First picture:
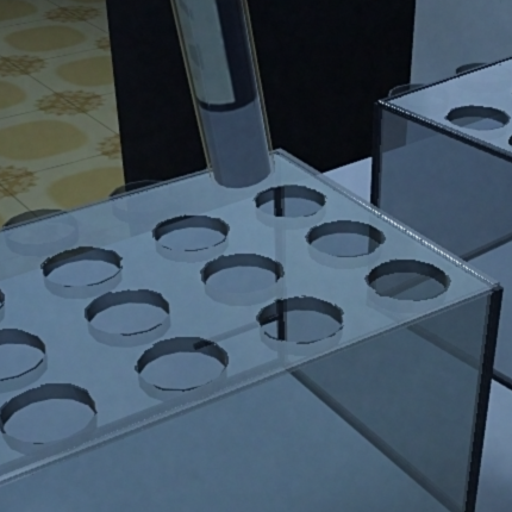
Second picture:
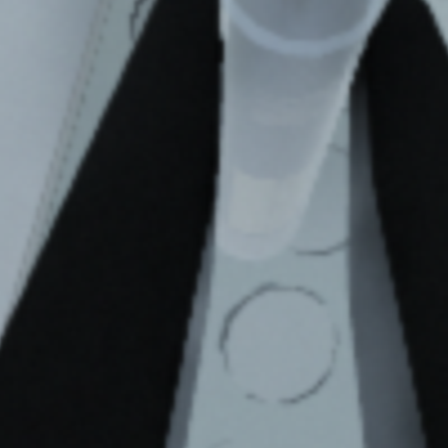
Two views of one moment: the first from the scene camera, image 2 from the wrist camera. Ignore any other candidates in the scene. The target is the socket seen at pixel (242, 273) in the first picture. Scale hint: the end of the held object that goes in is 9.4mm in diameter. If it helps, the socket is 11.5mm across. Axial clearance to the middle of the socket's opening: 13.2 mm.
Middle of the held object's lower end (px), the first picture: [242, 172]
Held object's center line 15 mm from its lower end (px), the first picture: [223, 75]
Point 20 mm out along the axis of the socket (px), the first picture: [238, 143]
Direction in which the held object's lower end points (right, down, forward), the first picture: [0.14, 0.70, 0.70]
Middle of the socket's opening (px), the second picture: [314, 197]
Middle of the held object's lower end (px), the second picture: [252, 212]
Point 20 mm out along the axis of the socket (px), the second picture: [288, 158]
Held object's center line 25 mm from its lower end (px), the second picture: [263, 165]
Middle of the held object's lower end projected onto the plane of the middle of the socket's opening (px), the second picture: [272, 234]
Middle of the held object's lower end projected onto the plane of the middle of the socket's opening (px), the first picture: [245, 254]
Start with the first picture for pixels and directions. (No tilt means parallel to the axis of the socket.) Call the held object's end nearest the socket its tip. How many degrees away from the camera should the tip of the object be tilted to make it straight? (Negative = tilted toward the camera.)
-7.0°
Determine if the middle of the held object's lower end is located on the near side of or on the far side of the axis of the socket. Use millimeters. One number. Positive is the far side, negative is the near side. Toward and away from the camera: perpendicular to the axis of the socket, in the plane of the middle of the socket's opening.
5.8
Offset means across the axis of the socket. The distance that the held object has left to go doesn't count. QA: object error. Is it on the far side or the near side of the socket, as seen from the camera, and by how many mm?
Far side, 5.8 mm
